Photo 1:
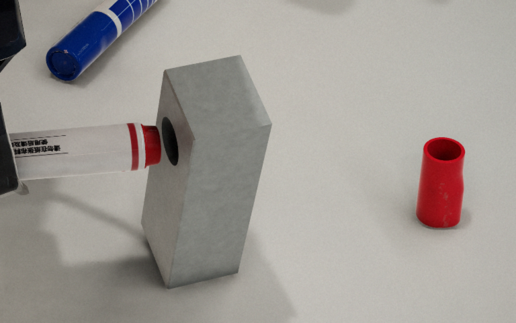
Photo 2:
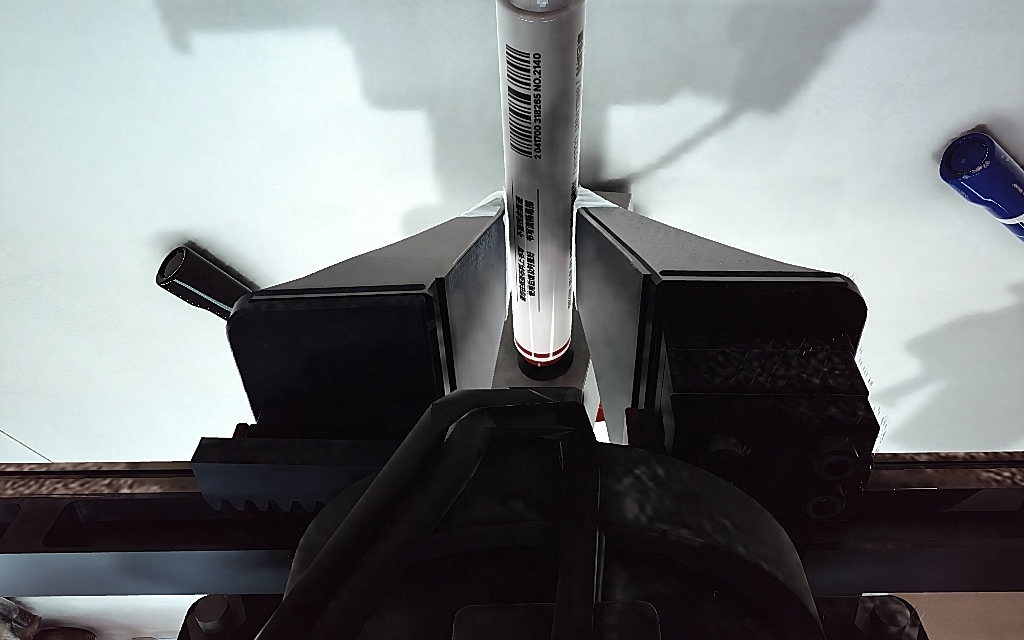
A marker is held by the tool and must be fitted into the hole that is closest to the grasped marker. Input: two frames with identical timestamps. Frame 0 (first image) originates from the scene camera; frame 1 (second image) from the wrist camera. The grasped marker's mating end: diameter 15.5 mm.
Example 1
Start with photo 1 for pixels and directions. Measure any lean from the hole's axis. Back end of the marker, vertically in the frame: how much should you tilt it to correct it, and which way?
7°, down

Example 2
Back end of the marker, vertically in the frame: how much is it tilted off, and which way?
7°, up

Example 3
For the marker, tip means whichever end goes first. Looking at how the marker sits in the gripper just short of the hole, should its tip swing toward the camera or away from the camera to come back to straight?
Its tip should swing 6° away from the camera.
